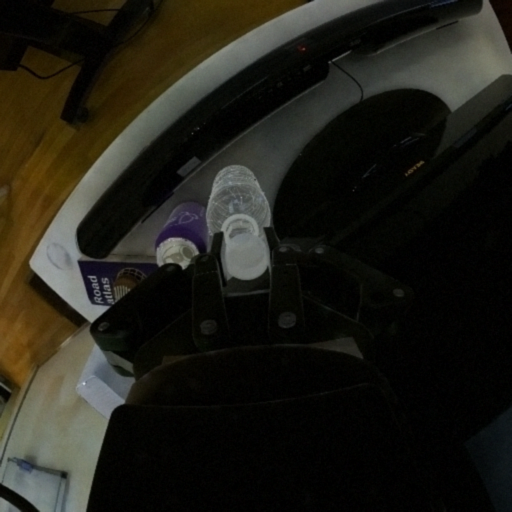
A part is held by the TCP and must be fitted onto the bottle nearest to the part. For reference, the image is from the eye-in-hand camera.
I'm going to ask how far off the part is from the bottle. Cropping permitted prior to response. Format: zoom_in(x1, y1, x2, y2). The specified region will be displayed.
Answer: zoom_in(210, 210, 310, 310)
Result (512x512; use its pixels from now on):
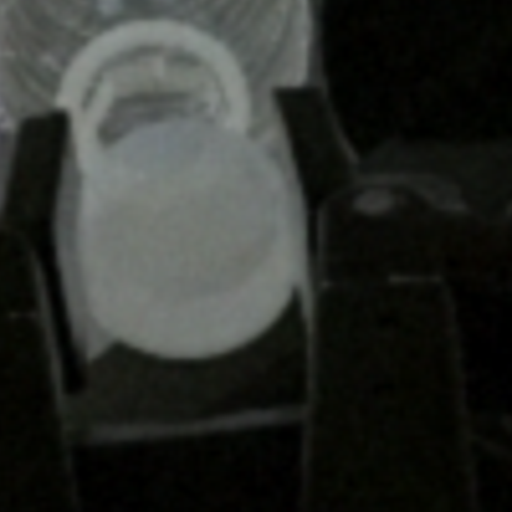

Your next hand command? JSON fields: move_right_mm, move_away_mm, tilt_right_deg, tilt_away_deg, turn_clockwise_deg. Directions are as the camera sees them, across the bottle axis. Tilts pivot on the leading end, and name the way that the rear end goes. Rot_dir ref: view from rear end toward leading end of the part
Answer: {"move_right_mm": -2.5, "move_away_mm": 3.4, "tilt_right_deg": 2, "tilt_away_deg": 2, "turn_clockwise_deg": 0}

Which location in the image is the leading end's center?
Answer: (184, 218)

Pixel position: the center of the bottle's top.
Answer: (158, 145)

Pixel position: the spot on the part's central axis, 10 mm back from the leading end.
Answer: (187, 253)

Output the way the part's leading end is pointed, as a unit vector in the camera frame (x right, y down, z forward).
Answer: [-0.06, -0.46, 0.89]

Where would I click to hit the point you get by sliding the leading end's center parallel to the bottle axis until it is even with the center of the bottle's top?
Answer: (172, 124)

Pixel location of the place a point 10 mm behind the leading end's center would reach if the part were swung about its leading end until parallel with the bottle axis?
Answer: (190, 255)
